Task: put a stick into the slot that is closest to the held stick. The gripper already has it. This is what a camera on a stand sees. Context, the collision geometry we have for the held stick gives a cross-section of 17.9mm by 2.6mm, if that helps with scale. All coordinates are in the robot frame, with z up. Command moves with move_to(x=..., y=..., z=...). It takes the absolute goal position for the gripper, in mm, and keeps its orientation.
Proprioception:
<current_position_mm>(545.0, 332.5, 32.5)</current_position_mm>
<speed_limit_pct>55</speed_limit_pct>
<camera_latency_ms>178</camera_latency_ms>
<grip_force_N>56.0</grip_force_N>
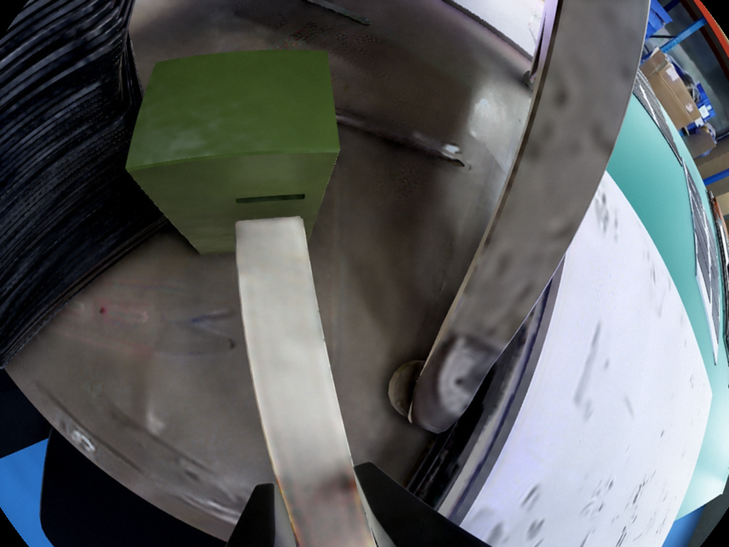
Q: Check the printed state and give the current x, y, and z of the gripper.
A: (545.0, 332.5, 32.5)
